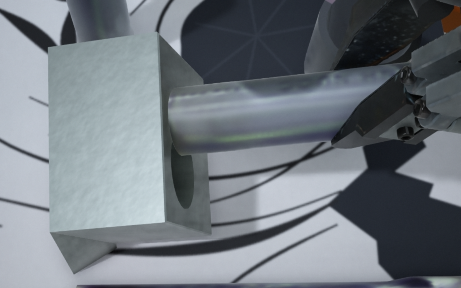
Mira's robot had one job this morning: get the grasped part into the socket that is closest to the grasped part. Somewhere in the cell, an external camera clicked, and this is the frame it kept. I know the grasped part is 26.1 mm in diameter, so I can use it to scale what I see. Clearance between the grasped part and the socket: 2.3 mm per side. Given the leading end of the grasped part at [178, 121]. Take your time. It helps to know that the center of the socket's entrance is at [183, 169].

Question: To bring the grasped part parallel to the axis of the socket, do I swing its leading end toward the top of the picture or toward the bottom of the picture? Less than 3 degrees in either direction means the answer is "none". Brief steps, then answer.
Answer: Leading end at [178, 121]
50 mm back along its center line: [307, 108]
If it were straight, that would be at [307, 106]
The difference has a component of 1.6 px toward the bottom of the picture
At about 2.69 px/mm, that's 1.6 / 2.69 = 0.6 mm
Its back end leans asin(0.6 / 50) = 1° that way, so its leading end points toward the top of the picture
So: none
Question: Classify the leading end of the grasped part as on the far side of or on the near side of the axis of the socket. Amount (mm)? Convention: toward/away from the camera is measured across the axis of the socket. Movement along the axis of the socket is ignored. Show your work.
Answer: Leading end at [178, 121], socket at [183, 169]
Gap along the axis ≈ 1.3 mm
Pushed straight in, it lands at [174, 122]
Its miss has a component of 3.1 px to the near side
Scale that way ≈ 0.72 px/mm
Offset = 3.1 / 0.72 = 4.3 mm
So: 4.3 mm to the near side
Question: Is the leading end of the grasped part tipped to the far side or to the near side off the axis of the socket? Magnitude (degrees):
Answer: 0 degrees
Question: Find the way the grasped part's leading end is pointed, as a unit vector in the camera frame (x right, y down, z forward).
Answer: [-0.97, 0.09, 0.21]
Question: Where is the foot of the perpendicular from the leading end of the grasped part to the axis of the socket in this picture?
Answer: [186, 169]
